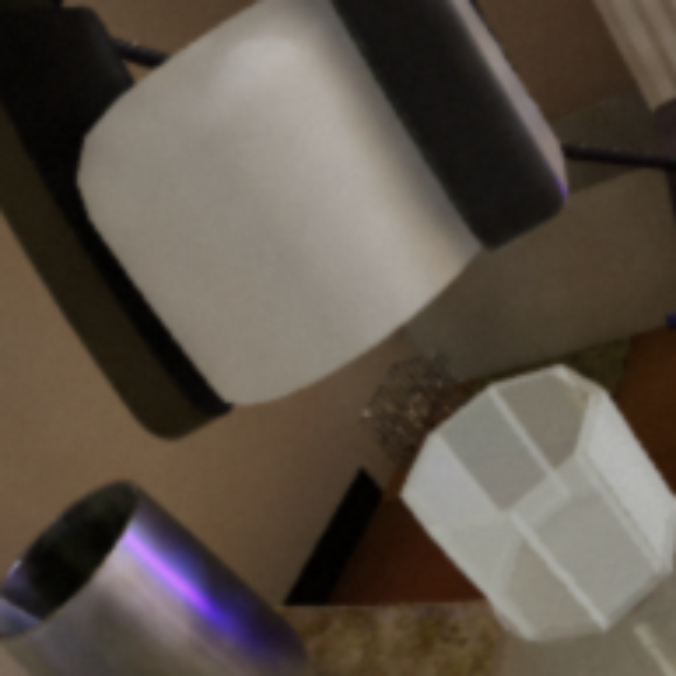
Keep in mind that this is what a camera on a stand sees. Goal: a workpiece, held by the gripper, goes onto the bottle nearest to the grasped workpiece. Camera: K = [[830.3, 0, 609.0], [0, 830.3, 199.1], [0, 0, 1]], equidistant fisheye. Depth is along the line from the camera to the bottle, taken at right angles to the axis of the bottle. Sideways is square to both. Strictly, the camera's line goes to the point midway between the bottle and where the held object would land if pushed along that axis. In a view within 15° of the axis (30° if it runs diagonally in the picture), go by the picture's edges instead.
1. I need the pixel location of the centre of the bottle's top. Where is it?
[498, 444]

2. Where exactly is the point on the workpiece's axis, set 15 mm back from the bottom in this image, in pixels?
[251, 139]

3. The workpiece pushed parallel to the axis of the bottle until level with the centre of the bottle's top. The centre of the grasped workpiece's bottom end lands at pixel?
[493, 476]

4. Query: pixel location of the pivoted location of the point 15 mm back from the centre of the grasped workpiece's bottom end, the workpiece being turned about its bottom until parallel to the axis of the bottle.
[253, 138]

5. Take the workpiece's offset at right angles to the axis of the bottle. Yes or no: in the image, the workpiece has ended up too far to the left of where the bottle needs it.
Yes

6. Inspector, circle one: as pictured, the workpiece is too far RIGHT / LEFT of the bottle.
Left

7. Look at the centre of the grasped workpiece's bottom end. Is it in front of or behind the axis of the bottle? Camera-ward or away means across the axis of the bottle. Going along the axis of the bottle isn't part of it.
in front

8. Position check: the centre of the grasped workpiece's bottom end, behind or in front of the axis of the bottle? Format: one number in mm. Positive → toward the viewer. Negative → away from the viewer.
4.1

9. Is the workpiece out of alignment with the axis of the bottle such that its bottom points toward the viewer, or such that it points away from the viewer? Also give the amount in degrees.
0.9° toward
